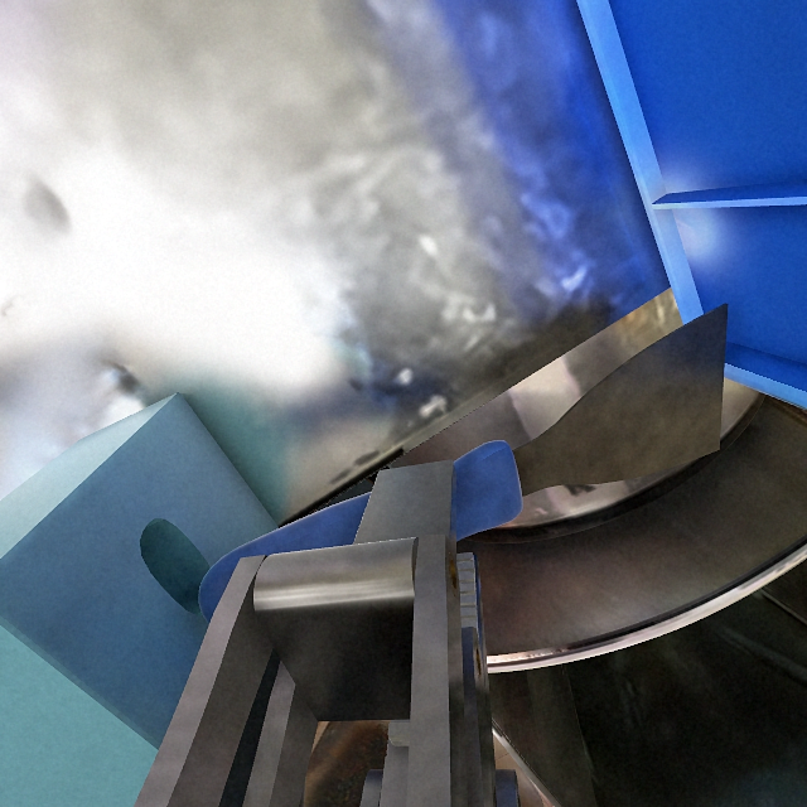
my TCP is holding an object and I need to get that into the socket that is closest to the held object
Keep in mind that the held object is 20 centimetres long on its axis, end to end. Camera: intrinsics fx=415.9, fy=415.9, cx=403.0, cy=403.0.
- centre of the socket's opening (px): (181, 566)
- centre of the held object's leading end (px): (207, 613)
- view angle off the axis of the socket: 55°
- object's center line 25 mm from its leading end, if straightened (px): (282, 580)
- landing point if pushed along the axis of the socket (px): (195, 619)
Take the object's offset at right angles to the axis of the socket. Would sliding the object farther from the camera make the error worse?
No
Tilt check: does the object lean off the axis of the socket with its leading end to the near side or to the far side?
near side
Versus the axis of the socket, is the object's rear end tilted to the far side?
yes
